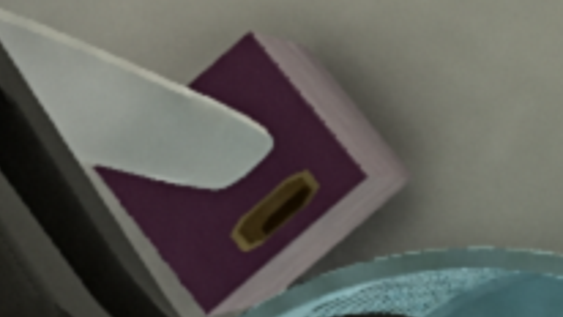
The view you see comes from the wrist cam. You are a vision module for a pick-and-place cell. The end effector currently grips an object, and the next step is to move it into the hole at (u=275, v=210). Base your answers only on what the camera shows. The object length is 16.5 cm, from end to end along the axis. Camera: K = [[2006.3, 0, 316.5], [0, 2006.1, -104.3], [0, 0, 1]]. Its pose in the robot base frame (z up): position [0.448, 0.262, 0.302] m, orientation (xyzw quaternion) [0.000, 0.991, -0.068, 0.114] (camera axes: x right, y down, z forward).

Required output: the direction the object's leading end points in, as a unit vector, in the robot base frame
[-0.13, 0.13, -0.98]

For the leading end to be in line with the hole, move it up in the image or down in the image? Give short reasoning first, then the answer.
Leading end at (248, 162), hole at (275, 210)
Gap along the axis ≈ 32.7 mm
Pushed straight in, it lands at (311, 164)
Its miss has a component of 46.6 px up in the image
Scale that way ≈ 7.44 px/mm
Offset = 46.6 / 7.44 = 6.3 mm
Final answer: down

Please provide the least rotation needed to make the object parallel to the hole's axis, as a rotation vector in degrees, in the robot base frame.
[-7, -7, 0]

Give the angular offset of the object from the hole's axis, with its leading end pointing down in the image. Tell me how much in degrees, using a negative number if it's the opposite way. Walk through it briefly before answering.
Leading end at (248, 162)
50 mm back along its center line: (56, 91)
If it were straight, that would be at (113, 158)
The difference has a component of 67.7 px up in the image
At about 10.41 px/mm, that's 67.7 / 10.41 = 6.5 mm
Its tail end leans asin(6.5 / 50) = 7° that way, so its leading end points down in the image
Final answer: 7

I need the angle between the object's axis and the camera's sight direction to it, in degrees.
24 deg

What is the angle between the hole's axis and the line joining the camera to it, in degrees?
14 deg

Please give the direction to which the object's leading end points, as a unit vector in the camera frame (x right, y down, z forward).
[0.34, 0.26, 0.90]
